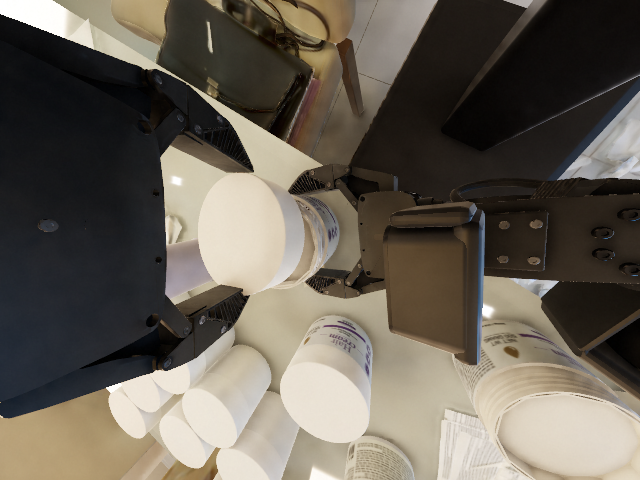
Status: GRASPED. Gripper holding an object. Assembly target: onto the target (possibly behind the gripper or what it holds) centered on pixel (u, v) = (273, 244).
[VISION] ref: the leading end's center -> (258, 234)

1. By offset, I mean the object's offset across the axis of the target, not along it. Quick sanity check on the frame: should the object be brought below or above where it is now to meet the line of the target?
Below
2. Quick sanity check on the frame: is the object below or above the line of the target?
Above
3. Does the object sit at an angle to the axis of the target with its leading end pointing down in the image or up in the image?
down
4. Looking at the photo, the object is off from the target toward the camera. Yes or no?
No
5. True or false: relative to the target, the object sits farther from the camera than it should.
True
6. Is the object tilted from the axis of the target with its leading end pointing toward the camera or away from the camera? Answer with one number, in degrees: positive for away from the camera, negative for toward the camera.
-6
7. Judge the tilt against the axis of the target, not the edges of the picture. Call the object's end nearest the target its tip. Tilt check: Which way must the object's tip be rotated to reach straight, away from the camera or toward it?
The tip must be rotated 6° away from the camera.
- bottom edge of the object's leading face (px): (270, 286)
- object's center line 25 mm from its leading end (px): (236, 234)
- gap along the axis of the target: 10.1 mm
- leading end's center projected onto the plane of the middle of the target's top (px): (264, 232)
